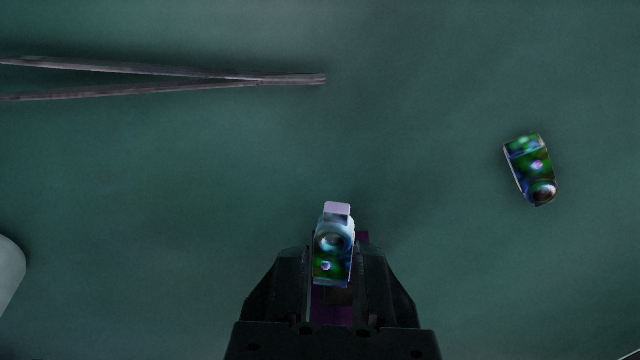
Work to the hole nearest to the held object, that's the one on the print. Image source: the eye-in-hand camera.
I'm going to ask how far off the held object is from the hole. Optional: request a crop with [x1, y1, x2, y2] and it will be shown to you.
[260, 190, 400, 330]
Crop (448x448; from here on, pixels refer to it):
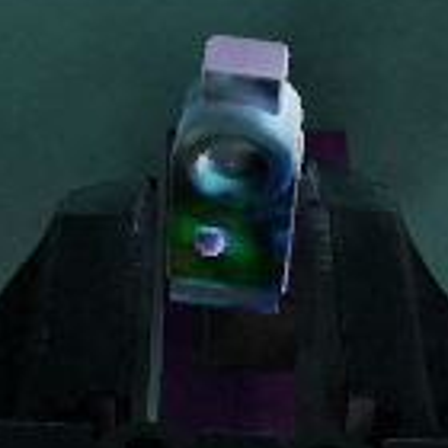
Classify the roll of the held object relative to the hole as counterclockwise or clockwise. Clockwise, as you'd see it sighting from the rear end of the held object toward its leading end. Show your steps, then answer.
Across its leading end, its midline runs from (171, 271) to (283, 286)
Matched to the hole, that would run from (170, 277) to (283, 280)
So it's rolled about 8° clockwise
Final answer: clockwise
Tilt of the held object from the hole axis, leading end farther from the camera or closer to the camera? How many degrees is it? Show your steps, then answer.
Leading end at (227, 279)
30 mm back along its center line: (242, 85)
If it were straight, that would be at (236, 82)
The difference has a component of 2.7 px closer to the camera
At about 7.14 px/mm, that's 2.7 / 7.14 = 0.4 mm
Its rear end leans asin(0.4 / 30) = 1° that way, so its leading end points farther from the camera
Final answer: farther, 1°
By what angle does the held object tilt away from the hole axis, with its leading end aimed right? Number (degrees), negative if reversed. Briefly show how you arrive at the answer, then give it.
Leading end at (227, 279)
30 mm back along its center line: (242, 85)
If it were straight, that would be at (236, 82)
The difference has a component of 6.1 px right
At about 10.27 px/mm, that's 6.1 / 10.27 = 0.6 mm
Its rear end leans asin(0.6 / 30) = 1° that way, so its leading end points left
Final answer: -1
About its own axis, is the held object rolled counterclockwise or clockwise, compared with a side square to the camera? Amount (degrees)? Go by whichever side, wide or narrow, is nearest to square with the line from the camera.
clockwise, 4°
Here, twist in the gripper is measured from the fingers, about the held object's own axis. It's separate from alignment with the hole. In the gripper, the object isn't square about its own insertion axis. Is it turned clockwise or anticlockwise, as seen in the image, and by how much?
clockwise, 6°
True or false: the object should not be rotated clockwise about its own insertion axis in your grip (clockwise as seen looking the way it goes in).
True
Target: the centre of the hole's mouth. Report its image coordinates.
(265, 333)
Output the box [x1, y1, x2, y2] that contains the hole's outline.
[205, 300, 326, 366]
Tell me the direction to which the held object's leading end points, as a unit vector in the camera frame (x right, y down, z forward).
[-0.04, 0.76, 0.65]
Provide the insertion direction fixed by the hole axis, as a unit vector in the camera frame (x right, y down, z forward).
[-0.02, 0.77, 0.64]
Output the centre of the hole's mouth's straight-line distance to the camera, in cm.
18.1 cm
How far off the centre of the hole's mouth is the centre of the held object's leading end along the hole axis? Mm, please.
9.5 mm
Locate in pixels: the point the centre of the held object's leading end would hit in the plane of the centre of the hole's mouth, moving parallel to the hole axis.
(224, 332)
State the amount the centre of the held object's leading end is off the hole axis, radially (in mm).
4.6 mm
